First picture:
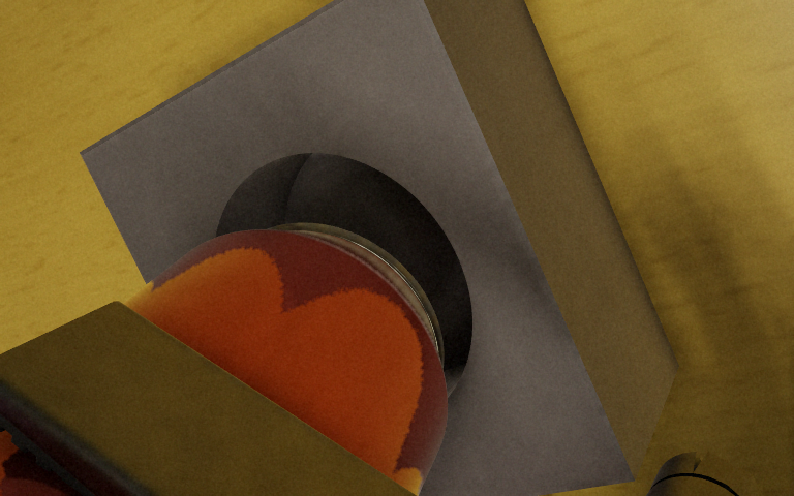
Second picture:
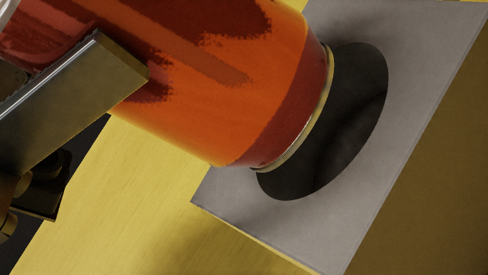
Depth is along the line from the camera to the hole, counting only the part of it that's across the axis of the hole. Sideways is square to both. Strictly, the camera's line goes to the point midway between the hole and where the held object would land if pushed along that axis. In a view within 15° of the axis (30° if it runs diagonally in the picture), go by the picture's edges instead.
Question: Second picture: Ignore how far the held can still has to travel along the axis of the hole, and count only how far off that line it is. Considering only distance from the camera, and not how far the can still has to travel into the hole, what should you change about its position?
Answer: Move it closer to the camera

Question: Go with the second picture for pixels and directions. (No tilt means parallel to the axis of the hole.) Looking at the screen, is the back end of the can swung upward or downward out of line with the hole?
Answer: downward

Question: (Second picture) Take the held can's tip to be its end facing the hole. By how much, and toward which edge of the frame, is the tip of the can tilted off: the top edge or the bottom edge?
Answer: 6° toward the top edge

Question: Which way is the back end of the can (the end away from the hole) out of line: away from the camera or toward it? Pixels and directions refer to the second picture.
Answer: Away from the camera

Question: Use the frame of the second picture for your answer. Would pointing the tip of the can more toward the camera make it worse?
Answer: Yes

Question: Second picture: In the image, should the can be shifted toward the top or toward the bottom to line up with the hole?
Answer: Toward the top
